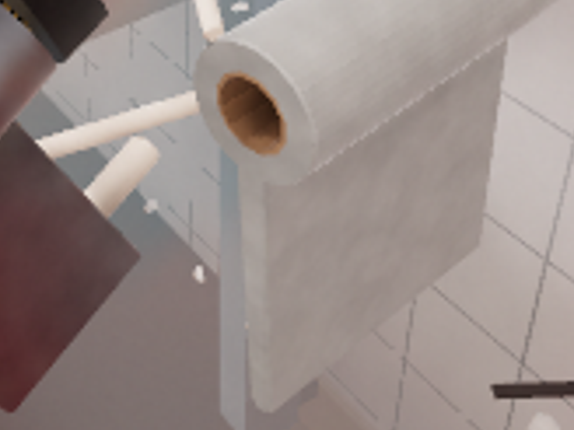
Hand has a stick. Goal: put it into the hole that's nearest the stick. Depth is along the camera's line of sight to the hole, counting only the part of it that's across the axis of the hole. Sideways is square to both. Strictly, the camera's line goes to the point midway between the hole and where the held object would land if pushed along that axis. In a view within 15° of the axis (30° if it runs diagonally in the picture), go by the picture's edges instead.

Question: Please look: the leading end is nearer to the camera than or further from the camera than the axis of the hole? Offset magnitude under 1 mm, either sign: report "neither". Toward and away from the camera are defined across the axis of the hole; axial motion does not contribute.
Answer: further
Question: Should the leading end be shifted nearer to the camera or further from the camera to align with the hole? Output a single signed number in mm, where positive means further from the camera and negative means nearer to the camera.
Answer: -5
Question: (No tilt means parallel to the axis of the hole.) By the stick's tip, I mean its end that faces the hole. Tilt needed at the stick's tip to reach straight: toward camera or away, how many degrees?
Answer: Away, 21.3°
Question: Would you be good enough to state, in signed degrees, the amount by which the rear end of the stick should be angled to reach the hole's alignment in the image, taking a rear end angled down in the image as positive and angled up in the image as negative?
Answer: -16.3°
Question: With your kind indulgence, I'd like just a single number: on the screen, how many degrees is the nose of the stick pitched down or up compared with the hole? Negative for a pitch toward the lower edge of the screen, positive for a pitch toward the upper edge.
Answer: +16.3°
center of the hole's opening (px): [250, 114]
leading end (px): [148, 144]
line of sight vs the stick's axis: 81.3°
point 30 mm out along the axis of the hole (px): [59, 236]
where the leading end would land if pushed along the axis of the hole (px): [214, 104]
